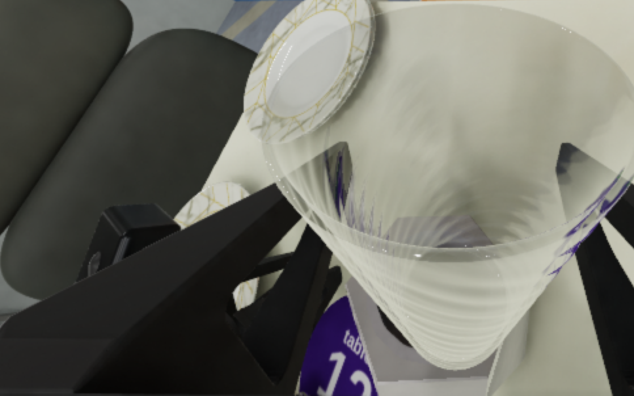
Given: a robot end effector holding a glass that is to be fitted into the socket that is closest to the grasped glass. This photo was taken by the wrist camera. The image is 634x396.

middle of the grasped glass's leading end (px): x=455, y=298
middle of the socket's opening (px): x=433, y=280
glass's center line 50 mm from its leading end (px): x=454, y=256
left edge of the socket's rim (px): x=376, y=281
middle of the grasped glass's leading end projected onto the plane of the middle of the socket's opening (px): x=455, y=305

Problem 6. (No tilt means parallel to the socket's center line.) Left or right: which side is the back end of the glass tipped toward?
Left

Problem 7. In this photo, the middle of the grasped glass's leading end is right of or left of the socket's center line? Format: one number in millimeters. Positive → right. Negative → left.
12.1

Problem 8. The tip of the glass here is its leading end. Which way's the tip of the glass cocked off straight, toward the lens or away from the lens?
Away

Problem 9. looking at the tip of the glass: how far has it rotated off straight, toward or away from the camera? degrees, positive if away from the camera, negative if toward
+9°

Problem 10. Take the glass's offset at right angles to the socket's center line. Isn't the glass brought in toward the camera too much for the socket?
Yes

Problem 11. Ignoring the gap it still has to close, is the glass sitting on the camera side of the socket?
Yes
